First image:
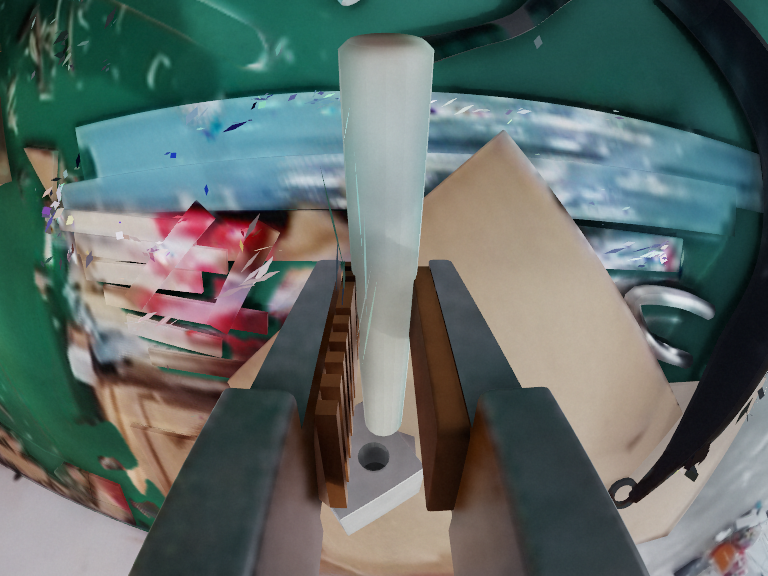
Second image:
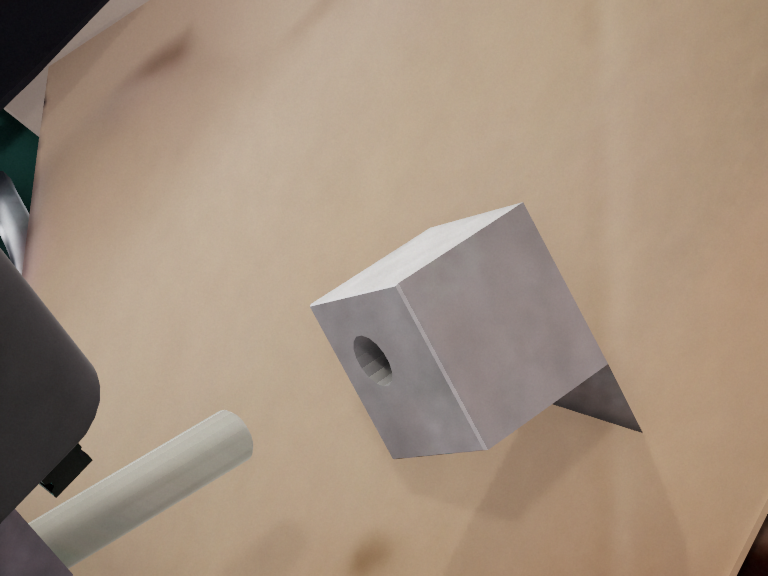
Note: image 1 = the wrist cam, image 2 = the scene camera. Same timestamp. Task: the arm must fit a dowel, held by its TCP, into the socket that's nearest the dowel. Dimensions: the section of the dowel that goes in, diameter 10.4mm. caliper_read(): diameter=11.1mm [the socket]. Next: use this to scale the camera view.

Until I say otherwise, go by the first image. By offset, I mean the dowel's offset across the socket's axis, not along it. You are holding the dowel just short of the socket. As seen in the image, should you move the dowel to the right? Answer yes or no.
No
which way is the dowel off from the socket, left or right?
right
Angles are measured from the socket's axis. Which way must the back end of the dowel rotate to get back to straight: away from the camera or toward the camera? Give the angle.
Away from the camera, 3°
